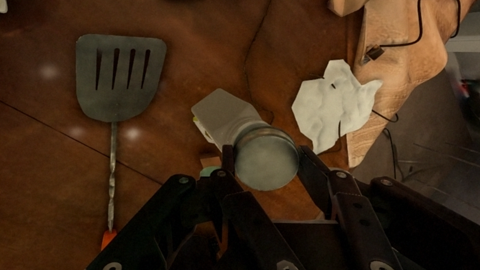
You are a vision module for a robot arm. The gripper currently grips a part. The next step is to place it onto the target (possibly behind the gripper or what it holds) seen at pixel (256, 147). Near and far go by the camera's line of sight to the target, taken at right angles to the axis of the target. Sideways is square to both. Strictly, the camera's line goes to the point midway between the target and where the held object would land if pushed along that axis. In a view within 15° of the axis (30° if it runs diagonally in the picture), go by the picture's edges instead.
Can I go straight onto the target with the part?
Not yet. Tilt the part's back end 19° up in the image and 10° farther from the camera, pivoting on its leading end. Then push it straight on.
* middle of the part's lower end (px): (264, 154)
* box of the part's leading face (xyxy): [232, 125, 296, 181]
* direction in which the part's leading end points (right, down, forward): [0.01, -0.32, 0.95]
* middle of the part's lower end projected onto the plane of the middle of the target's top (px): (256, 148)
